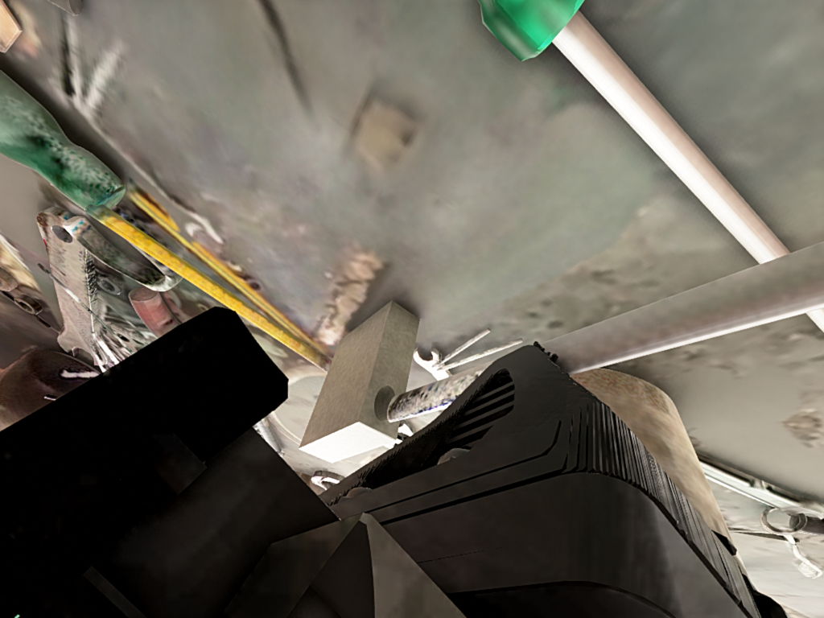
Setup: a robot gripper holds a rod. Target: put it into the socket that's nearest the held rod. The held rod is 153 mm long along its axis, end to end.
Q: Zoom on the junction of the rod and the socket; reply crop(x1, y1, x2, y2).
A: crop(340, 340, 470, 470)
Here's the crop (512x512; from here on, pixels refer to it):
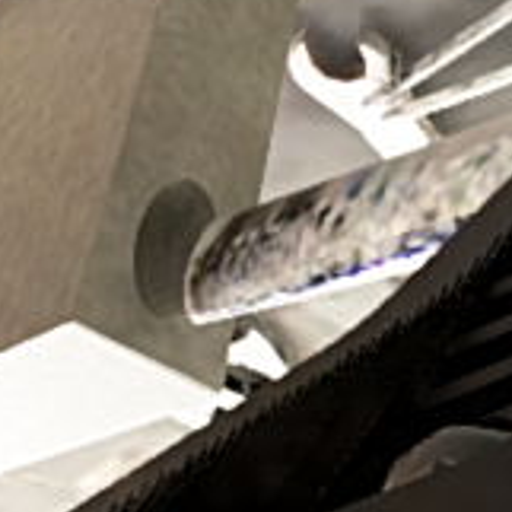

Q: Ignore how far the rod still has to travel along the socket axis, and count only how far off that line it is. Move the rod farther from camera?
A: No

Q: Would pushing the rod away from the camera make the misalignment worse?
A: Yes

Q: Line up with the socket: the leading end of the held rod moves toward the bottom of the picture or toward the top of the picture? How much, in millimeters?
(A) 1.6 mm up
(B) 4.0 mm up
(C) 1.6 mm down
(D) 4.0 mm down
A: B

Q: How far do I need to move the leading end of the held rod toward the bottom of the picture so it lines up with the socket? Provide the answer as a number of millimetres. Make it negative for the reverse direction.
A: -4.0

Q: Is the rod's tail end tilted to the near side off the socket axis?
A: Yes

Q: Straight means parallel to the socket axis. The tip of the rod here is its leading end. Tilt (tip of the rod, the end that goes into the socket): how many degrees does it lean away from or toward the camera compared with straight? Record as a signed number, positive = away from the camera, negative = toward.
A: 6°

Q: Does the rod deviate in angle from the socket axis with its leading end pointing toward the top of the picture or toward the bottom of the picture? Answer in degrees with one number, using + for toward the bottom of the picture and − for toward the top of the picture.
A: -3

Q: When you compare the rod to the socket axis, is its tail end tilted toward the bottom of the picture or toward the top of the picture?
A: Down
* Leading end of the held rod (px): (208, 271)
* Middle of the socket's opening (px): (177, 247)
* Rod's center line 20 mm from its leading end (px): (309, 239)
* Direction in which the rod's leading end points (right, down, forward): [-0.58, 0.38, 0.72]
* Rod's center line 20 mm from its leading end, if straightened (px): (318, 222)
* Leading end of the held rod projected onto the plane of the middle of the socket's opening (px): (201, 274)
